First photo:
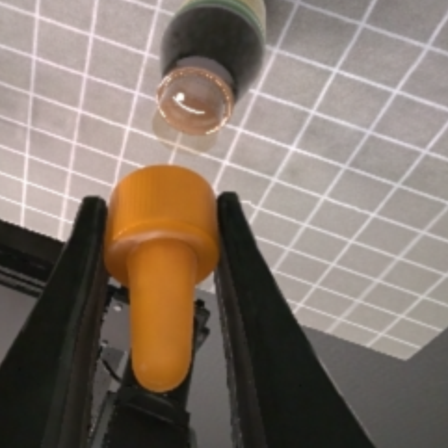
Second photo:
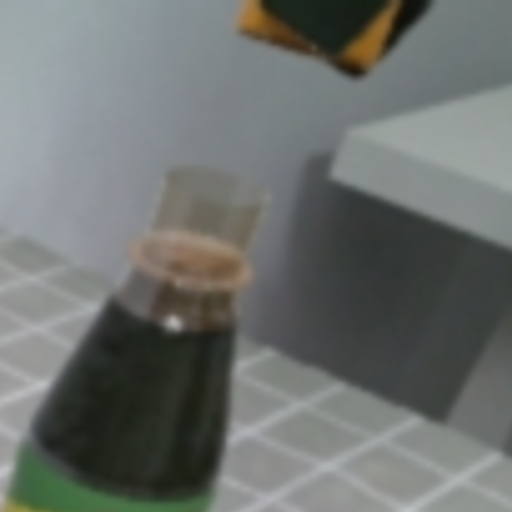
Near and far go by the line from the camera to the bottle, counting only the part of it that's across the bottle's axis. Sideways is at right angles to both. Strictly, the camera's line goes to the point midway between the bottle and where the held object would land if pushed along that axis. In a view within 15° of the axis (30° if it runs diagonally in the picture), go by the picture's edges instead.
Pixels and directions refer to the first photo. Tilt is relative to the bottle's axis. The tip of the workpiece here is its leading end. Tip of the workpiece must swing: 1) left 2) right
2
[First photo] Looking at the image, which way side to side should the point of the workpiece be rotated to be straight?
Right
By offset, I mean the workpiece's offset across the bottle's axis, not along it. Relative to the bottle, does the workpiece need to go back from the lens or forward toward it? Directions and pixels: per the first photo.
Forward toward the lens, 8 mm.
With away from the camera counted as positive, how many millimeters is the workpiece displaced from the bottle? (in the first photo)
8 mm
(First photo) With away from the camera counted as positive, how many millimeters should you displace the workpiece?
-8 mm
